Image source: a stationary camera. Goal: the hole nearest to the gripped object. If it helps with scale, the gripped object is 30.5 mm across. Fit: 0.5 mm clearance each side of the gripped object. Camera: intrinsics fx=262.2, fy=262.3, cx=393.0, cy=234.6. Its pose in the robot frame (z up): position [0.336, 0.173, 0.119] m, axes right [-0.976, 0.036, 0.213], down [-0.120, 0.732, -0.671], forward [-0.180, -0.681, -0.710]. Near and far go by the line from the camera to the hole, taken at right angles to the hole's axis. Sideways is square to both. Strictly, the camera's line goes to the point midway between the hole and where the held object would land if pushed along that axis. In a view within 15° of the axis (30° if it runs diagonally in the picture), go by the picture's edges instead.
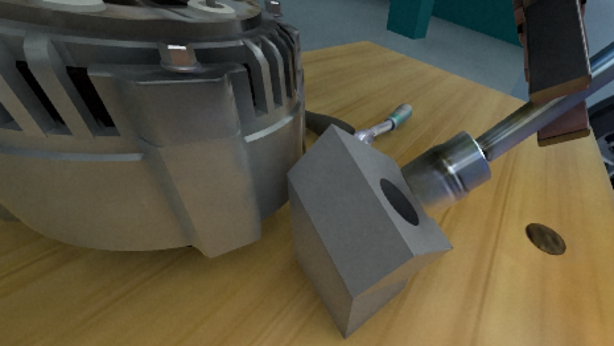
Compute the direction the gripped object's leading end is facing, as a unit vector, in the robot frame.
[0.71, 0.16, -0.69]
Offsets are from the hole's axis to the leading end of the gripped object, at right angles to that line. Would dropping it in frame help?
No
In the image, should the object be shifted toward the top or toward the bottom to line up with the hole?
Toward the top
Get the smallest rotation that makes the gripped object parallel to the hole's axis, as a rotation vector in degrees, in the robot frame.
[-2, 9, 0]
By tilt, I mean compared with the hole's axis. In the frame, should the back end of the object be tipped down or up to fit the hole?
up
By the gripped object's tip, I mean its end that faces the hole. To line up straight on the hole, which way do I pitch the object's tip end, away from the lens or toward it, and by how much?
Away from the lens, 7°
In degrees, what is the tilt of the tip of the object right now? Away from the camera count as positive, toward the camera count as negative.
-7°
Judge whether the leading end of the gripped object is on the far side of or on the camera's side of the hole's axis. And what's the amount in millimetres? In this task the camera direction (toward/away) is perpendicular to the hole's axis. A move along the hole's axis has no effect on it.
Unclear from this view: somewhere between 6 mm to the camera's side and 5 mm to the far side. A closer look or another angle would help.
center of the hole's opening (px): (400, 201)
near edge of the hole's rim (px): (393, 207)
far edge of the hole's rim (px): (406, 197)
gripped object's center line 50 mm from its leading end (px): (504, 137)
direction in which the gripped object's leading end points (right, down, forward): [-0.83, 0.49, 0.25]
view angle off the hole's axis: 74°
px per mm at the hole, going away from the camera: 0.5
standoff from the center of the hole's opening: 9 mm
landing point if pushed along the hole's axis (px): (403, 203)
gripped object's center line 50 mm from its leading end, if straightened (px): (499, 125)
